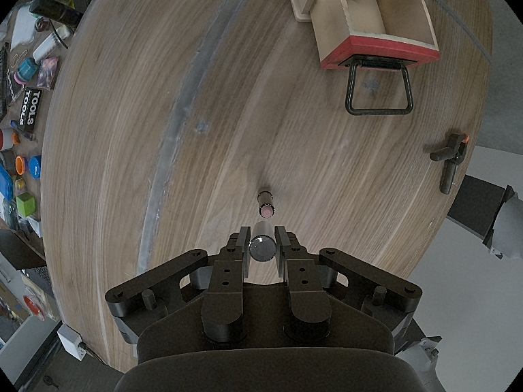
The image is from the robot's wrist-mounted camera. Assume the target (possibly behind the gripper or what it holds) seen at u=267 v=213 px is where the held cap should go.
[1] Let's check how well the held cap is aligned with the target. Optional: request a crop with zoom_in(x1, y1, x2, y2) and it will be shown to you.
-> zoom_in(220, 180, 320, 280)
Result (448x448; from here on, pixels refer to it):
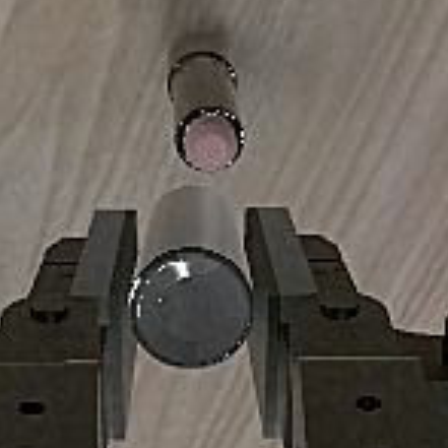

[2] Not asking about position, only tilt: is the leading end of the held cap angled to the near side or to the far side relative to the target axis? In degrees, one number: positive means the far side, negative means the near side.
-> 15

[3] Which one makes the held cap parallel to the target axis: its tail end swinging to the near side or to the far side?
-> Far side

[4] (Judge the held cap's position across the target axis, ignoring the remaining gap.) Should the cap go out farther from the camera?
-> No

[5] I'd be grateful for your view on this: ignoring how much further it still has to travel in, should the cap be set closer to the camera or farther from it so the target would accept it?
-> closer

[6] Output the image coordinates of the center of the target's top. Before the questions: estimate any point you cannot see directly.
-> [211, 151]

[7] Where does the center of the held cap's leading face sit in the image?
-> [192, 231]

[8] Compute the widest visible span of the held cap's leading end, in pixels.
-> 94

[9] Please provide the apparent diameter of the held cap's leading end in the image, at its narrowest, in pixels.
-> 91

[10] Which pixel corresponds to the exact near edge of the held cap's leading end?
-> [187, 185]

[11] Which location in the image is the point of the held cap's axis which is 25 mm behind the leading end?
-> [192, 260]

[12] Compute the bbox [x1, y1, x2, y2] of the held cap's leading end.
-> [145, 185, 239, 276]

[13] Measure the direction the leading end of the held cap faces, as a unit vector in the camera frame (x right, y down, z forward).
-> [0.01, -0.04, 1.00]

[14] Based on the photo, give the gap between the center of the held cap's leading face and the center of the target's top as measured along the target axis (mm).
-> 25.2

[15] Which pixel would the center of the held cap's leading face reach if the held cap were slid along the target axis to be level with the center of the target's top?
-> [188, 180]
